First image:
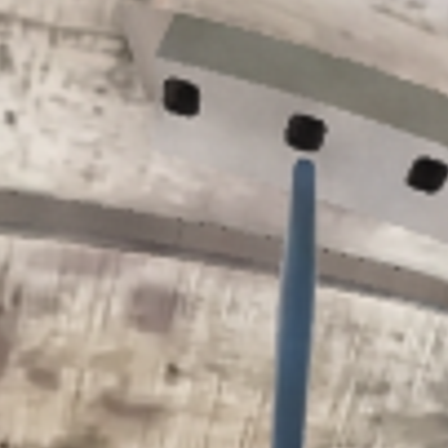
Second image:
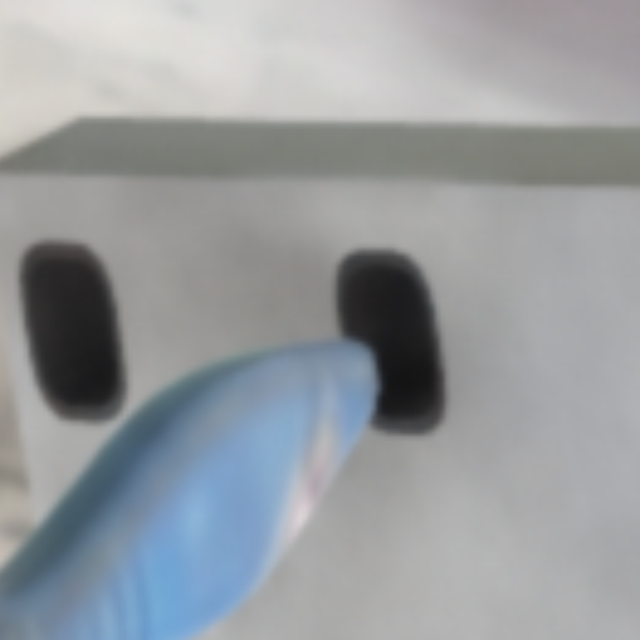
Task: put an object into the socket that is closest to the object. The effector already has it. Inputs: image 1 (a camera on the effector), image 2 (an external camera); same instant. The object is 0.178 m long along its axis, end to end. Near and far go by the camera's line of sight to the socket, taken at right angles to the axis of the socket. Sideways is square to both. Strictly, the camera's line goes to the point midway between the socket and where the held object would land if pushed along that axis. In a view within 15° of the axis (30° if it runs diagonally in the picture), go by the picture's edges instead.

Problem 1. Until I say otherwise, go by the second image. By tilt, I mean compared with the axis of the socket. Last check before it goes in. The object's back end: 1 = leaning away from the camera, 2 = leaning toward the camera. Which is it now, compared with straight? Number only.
2
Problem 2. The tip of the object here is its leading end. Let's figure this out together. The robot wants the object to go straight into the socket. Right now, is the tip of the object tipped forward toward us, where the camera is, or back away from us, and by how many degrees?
Back away from us, 12 degrees.
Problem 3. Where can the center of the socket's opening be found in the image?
(390, 342)
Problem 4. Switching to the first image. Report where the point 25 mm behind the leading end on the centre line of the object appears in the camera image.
(299, 242)
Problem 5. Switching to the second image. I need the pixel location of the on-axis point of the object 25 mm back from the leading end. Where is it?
(256, 450)
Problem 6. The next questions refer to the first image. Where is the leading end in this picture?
(304, 159)
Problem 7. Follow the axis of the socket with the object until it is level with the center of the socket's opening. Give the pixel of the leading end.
(312, 134)
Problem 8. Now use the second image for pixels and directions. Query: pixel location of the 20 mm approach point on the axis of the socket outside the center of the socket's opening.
(268, 413)
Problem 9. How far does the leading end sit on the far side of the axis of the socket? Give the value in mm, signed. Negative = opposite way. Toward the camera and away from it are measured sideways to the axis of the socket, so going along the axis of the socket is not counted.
-1.9
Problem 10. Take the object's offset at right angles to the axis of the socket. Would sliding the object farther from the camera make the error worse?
No
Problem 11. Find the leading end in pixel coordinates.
(358, 366)
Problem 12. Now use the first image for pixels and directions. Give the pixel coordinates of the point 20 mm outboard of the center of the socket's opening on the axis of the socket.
(284, 193)
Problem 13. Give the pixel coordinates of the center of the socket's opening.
(305, 133)
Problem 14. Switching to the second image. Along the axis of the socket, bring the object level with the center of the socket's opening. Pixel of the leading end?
(408, 337)
